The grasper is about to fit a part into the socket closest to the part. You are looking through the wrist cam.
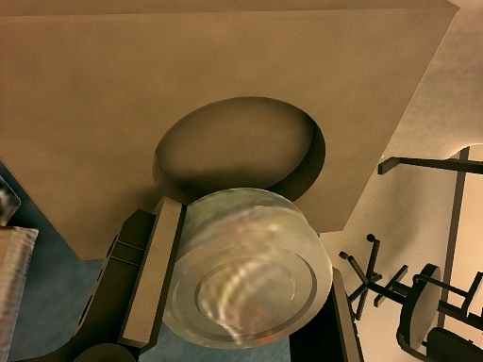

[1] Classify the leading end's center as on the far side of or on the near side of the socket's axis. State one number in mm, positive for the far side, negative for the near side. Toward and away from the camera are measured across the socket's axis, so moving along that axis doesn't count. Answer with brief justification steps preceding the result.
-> Leading end at (237, 246), socket at (241, 172)
Gap along the axis ≈ 15.1 mm
Pushed straight in, it lands at (232, 211)
Its miss has a component of 36.9 px to the far side
Scale that way ≈ 1.76 px/mm
Offset = 36.9 / 1.76 = 21.0 mm
Final answer: 21.0
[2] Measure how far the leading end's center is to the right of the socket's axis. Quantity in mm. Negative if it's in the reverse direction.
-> -5.6
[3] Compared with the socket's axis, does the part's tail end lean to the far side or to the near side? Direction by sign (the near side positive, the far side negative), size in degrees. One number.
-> 17
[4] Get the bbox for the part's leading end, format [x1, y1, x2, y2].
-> [164, 185, 307, 293]
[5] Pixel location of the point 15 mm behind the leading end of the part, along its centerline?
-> (243, 279)
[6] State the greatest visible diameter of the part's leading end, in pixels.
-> 144
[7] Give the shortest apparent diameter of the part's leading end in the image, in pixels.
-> 106
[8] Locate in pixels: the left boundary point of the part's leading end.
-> (167, 259)
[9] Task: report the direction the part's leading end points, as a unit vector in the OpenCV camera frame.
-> [-0.12, -0.51, 0.85]
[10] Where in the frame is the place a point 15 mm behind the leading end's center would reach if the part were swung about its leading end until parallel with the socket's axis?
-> (244, 287)
